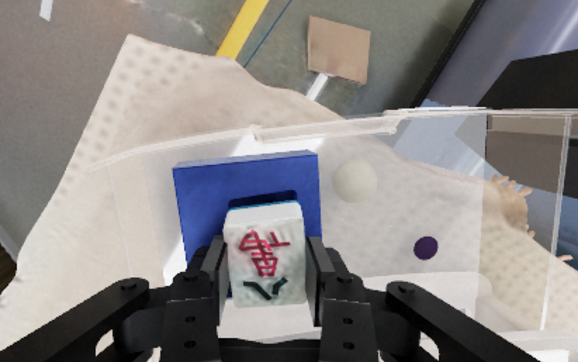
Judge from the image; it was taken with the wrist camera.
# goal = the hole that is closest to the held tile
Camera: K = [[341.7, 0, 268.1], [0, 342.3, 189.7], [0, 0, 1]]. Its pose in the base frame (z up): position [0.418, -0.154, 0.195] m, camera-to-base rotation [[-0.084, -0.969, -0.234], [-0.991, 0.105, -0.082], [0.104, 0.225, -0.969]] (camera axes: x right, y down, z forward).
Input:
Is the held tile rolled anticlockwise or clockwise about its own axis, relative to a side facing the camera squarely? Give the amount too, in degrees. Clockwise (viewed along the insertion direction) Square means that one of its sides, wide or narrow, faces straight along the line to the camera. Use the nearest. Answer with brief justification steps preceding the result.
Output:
Across its leading end, its midline runs from (232, 246) to (301, 240)
Square to the camera, that would run from (231, 243) to (301, 243)
So it's rolled about 5° anticlockwise
Answer: anticlockwise, 5°

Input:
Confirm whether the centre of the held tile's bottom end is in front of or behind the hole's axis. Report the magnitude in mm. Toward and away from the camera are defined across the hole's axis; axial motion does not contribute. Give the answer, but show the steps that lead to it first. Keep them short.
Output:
Leading end at (266, 243), hole at (266, 236)
Gap along the axis ≈ 9.0 mm
Pushed straight in, it lands at (265, 236)
Its miss has a component of 0.4 px away from the viewer
Scale that way ≈ 1.85 px/mm
Offset = 0.4 / 1.85 = 0.2 mm
Answer: behind, 0.2 mm

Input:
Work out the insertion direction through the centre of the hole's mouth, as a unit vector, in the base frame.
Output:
[0.00, 0.00, -1.00]

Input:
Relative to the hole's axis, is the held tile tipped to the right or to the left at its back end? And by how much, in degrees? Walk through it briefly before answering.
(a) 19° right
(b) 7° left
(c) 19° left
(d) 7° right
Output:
Leading end at (266, 243)
10 mm back along its center line: (266, 254)
If it were straight, that would be at (269, 251)
The difference has a component of 2.9 px to the left
At about 2.21 px/mm, that's 2.9 / 2.21 = 1.3 mm
Its back end leans asin(1.3 / 10) = 7° that way, so its leading end points to the right
Answer: b

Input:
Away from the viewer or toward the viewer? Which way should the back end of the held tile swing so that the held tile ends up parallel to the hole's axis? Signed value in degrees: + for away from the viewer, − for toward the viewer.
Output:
-7

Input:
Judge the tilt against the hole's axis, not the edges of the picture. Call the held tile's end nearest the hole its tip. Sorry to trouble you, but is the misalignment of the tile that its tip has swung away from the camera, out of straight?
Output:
No
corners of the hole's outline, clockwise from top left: (226, 197), (296, 189), (302, 272), (236, 281)
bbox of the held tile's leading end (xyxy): [226, 198, 304, 283]
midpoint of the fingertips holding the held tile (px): (266, 261)
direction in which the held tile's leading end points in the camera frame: [0.00, -0.37, 0.93]
